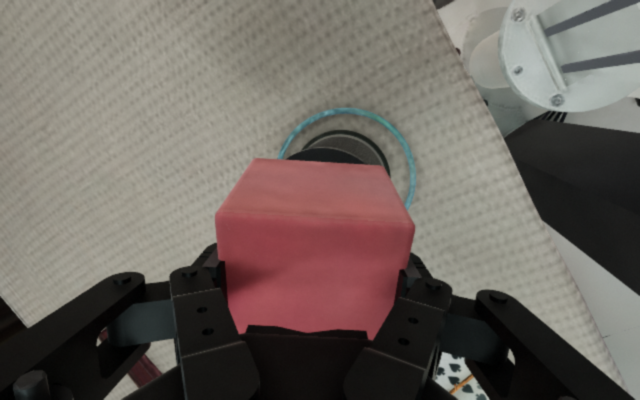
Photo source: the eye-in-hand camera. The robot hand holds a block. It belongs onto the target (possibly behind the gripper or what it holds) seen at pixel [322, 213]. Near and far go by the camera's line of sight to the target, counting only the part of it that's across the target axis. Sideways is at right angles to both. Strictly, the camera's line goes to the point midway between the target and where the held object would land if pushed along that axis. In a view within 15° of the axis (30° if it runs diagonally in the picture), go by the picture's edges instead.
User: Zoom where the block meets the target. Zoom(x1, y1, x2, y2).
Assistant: zoom(170, 30, 490, 350)
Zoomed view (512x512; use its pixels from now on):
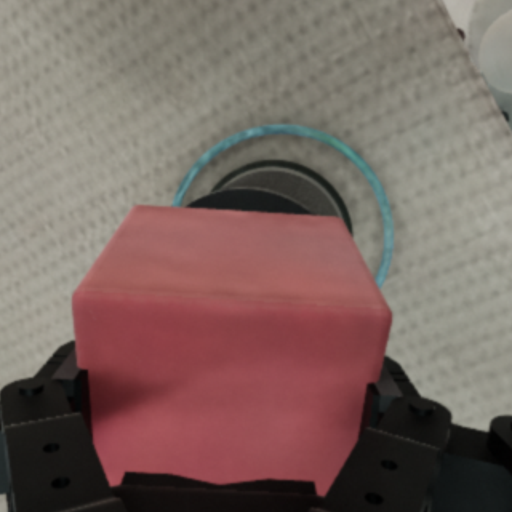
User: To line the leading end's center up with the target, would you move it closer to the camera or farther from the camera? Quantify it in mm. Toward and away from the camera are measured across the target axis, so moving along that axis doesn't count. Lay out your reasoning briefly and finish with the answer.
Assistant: Leading end at (229, 303), target at (244, 292)
Gap along the axis ≈ 29.1 mm
Pushed straight on, it lands at (244, 278)
Its miss has a component of 12.2 px closer to the camera
Scale that way ≈ 2.31 px/mm
Offset = 12.2 / 2.31 = 5.3 mm
Answer: 5.3 mm farther
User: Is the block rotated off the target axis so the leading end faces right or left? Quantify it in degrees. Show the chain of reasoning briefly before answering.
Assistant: Leading end at (229, 303)
50 mm back along its center line: (224, 386)
If it were straight, that would be at (192, 367)
The difference has a component of 37.6 px right
At about 3.76 px/mm, that's 37.6 / 3.76 = 10.0 mm
Its back end leans asin(10.0 / 50) = 12° that way, so its leading end points left
Answer: 12 deg left
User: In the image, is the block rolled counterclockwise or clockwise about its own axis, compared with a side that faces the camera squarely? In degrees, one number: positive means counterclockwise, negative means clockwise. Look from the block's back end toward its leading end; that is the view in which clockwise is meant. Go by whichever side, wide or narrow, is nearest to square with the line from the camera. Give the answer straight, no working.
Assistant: -1
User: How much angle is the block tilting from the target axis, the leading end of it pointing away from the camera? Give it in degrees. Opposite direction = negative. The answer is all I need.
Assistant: -1
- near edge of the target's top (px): (296, 202)
